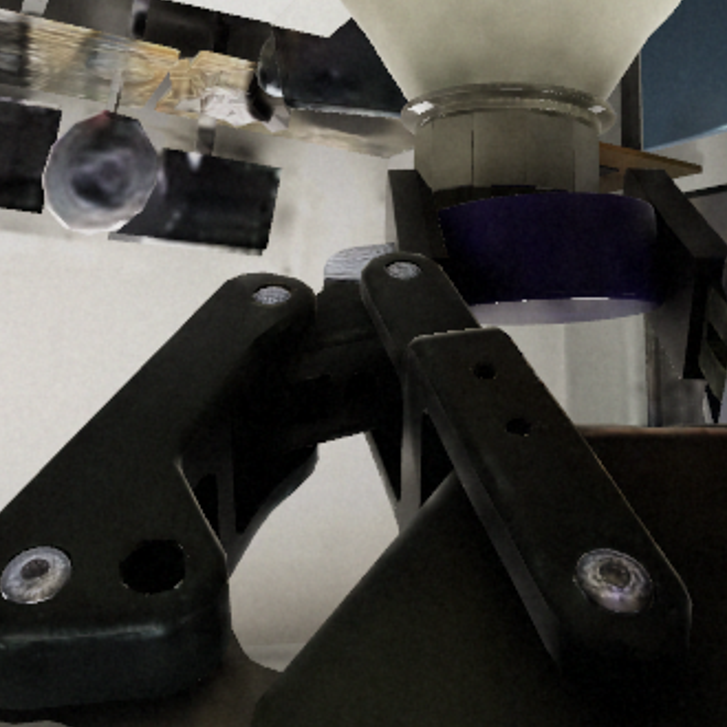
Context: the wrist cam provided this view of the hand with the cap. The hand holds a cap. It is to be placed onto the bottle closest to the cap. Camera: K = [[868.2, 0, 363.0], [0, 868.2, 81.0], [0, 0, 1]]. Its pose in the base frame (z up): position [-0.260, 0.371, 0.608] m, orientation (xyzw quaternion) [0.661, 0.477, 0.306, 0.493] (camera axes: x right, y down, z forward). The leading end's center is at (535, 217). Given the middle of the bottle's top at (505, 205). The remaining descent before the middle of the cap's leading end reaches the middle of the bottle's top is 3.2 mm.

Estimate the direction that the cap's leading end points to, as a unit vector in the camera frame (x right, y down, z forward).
[-0.01, -0.93, 0.36]
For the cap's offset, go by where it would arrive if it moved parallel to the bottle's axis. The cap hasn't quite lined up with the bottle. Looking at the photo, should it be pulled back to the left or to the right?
It should be pulled back to the left.
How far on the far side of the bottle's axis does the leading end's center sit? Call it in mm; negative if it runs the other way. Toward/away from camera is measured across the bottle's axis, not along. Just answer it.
-6.1
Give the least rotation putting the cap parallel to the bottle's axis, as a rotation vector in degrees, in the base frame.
[5, 1, 0]
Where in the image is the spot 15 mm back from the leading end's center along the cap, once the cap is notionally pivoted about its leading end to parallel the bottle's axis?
(535, 302)
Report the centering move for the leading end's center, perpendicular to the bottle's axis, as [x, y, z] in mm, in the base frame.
[4.9, -6.5, 0.0]
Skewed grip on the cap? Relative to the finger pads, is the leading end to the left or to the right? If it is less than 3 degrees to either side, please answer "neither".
neither
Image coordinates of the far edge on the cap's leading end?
(533, 238)
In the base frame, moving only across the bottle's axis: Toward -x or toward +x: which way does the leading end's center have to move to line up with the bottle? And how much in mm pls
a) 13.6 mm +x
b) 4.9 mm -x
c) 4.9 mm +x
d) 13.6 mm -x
c
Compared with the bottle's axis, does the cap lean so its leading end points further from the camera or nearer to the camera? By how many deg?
Further, 1 degree
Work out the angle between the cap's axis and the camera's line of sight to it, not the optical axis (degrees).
78 degrees
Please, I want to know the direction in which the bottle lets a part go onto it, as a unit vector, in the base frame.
[0.00, 0.00, -1.00]
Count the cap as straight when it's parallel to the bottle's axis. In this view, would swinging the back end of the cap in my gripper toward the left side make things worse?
No
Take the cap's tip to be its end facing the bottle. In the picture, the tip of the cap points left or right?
left
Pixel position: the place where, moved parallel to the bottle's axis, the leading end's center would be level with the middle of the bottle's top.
(535, 199)
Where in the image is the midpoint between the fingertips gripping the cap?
(521, 212)
